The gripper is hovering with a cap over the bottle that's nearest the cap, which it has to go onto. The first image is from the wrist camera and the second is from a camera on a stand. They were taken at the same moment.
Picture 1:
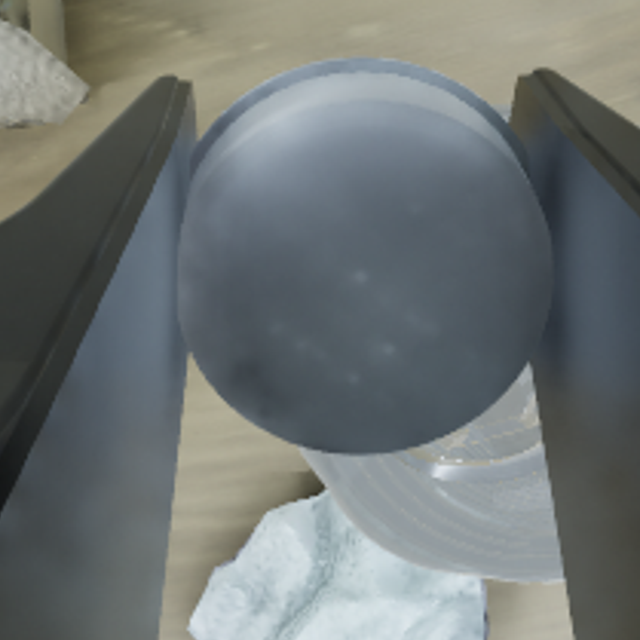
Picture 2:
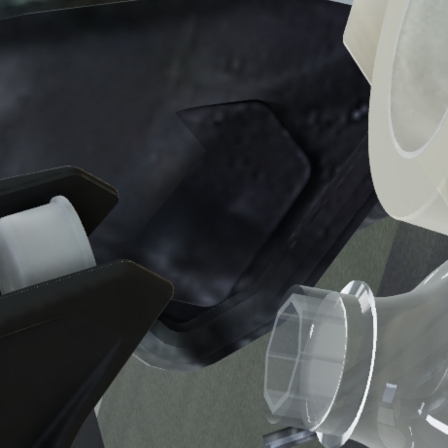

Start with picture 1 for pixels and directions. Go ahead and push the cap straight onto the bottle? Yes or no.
No. Swing the cap's back end 14 deg to the left and 20 deg toward the top of the picture, pivoting on its leading end. Move the cap 7.8 mm toward the bottom of the picture. Then push it straight on.

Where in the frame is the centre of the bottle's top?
(463, 342)

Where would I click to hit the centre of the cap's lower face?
(358, 240)

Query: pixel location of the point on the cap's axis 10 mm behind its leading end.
(364, 278)

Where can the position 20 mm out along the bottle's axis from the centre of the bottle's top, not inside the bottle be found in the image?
(426, 341)

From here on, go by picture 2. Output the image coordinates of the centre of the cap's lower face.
(81, 275)

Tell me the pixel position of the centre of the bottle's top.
(282, 353)

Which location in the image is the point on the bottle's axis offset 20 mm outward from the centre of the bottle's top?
(176, 334)

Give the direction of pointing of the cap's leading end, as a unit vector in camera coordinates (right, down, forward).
[0.91, -0.24, 0.35]

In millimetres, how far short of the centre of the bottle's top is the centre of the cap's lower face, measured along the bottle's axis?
39.3 mm

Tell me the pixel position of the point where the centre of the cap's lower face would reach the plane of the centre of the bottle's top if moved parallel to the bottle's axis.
(294, 313)

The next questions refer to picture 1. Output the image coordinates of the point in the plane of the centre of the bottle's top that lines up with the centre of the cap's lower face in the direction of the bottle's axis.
(445, 266)
